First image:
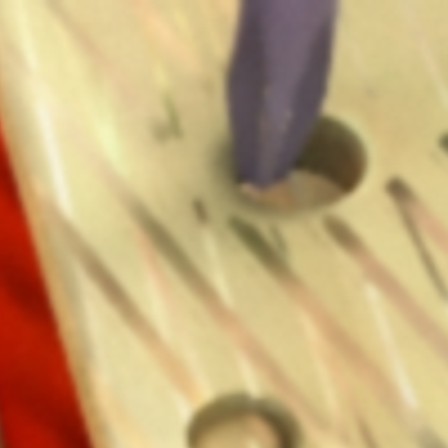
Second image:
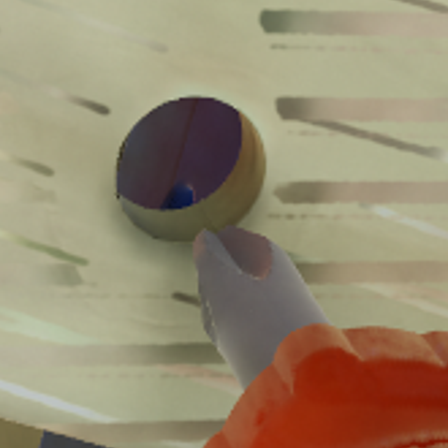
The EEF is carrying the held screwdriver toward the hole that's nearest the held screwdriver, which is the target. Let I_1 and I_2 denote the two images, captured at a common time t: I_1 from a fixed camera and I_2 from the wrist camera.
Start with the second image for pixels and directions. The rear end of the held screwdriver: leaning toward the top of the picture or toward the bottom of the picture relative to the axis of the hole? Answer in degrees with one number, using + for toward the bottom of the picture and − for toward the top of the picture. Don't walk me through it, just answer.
-4
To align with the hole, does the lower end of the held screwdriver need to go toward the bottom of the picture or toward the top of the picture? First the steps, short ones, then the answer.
Leading end at (217, 247), hole at (190, 170)
Gap along the axis ≈ 2.8 mm
Pushed straight in, it lands at (210, 237)
Its miss has a component of 68.2 px toward the bottom of the picture
Scale that way ≈ 9.76 px/mm
Offset = 68.2 / 9.76 = 7.0 mm
=> up
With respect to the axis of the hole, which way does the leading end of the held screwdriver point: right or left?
right
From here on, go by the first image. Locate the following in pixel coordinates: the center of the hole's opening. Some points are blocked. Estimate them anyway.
(298, 158)
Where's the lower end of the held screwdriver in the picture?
(261, 178)
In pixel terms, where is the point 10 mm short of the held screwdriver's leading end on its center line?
(273, 103)
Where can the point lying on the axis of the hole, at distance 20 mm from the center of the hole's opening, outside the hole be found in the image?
(320, 11)
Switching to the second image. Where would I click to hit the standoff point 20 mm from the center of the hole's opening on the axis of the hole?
(241, 247)
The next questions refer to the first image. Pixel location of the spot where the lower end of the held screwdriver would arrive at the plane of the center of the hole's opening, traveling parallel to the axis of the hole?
(258, 197)
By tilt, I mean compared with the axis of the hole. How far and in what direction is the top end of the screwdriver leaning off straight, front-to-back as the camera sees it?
4° away from the camera
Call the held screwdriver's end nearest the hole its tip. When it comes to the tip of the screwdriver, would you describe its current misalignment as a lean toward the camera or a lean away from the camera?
Toward
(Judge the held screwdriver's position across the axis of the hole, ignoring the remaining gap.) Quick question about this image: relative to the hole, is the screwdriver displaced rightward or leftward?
It's displaced leftward.
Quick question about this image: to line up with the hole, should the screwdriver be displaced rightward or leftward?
It should be displaced rightward.
